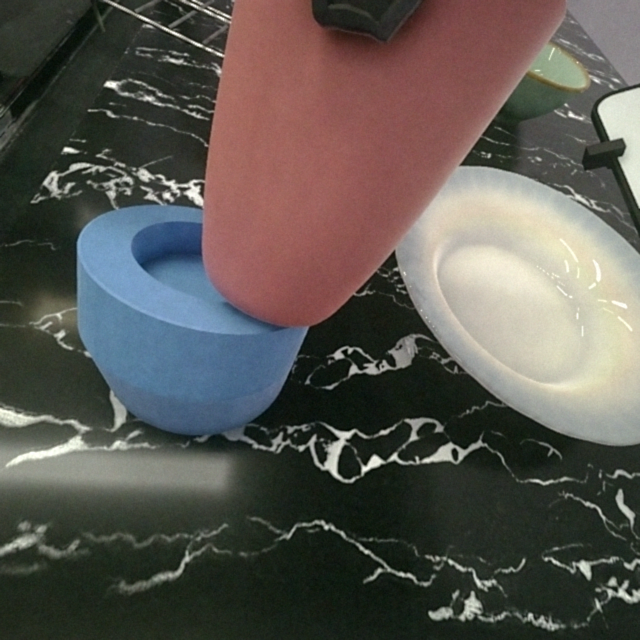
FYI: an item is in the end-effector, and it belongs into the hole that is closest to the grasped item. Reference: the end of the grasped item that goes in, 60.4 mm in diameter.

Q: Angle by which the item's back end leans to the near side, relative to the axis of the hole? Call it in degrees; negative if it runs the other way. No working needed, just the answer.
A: 0
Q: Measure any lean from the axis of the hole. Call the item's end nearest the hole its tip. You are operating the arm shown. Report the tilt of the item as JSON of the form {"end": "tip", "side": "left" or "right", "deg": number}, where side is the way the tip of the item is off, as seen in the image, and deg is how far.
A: {"end": "tip", "side": "left", "deg": 5}
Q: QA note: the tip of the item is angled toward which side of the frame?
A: Left
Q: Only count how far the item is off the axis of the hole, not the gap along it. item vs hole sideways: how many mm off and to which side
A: 23.9 mm, right
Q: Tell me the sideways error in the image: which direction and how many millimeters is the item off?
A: Right, 23.9 mm
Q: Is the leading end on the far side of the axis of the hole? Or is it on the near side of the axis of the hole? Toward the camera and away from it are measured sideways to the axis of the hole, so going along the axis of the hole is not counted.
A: Near side
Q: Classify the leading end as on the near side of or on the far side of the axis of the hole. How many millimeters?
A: 13.1 mm to the near side
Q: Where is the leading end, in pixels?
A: [269, 286]
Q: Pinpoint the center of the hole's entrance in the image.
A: [214, 257]
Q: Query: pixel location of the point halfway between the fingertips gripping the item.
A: [395, 59]
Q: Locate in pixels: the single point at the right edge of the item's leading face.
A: [327, 307]
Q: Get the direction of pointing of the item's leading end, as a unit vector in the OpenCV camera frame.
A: [-0.42, 0.74, 0.52]
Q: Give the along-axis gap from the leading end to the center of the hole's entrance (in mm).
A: 1.9
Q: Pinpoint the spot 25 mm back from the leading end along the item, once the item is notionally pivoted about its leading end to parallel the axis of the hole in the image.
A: [288, 229]
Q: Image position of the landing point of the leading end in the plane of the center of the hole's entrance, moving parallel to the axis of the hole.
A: [268, 290]
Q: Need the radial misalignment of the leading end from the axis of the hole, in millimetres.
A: 27.3
